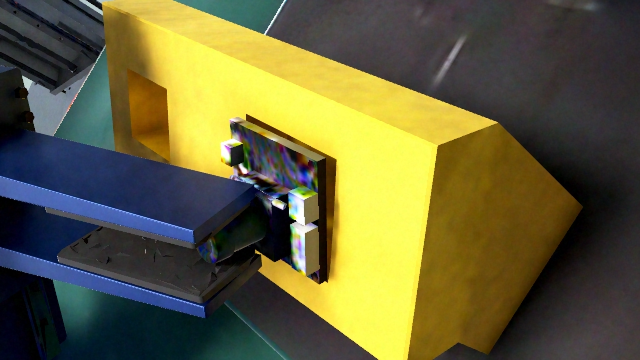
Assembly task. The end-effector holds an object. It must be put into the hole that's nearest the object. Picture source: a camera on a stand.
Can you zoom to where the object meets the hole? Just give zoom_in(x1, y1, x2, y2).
zoom_in(120, 0, 460, 340)
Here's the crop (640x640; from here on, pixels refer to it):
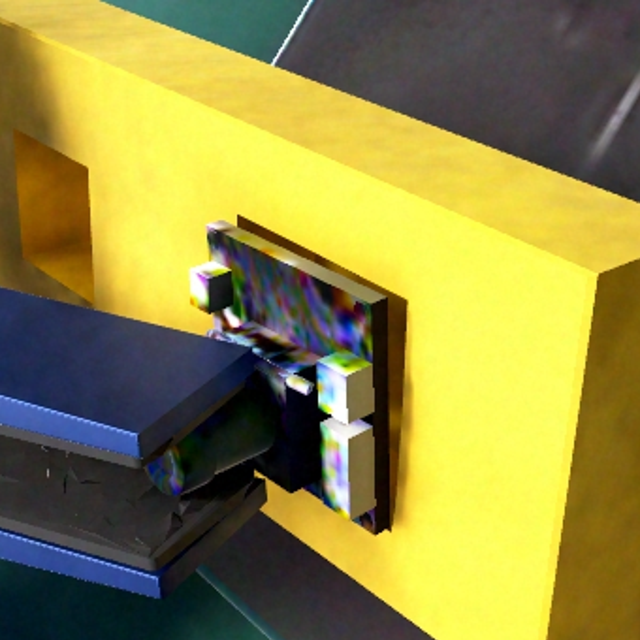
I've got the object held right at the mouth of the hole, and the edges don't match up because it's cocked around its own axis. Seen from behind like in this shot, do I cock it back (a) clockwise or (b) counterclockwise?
a
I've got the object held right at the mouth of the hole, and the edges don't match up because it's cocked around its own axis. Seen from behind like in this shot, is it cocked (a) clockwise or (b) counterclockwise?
b
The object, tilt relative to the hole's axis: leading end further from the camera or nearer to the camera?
Nearer
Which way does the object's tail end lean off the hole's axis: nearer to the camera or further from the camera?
Further
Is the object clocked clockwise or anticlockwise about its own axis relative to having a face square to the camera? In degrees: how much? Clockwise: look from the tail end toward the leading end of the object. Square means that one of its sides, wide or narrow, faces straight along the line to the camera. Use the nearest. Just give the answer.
35° clockwise
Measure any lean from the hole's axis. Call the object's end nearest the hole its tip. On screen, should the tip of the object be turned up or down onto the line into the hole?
down
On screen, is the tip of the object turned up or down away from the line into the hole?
up
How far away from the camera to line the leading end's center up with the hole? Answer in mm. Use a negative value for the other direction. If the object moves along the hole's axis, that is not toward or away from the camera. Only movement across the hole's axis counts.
0.2
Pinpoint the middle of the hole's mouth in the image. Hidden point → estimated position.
(313, 370)
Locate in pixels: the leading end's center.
(304, 370)
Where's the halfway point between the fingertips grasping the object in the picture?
(203, 468)
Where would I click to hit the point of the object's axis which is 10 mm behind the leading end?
(251, 393)
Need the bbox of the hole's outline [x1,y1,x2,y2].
[236, 213, 410, 534]
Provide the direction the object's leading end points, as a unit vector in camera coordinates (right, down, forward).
[0.74, -0.32, 0.59]
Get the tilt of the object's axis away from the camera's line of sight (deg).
57
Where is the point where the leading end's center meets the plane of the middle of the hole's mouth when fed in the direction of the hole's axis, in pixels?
(313, 367)
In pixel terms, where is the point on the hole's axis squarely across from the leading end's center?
(305, 374)
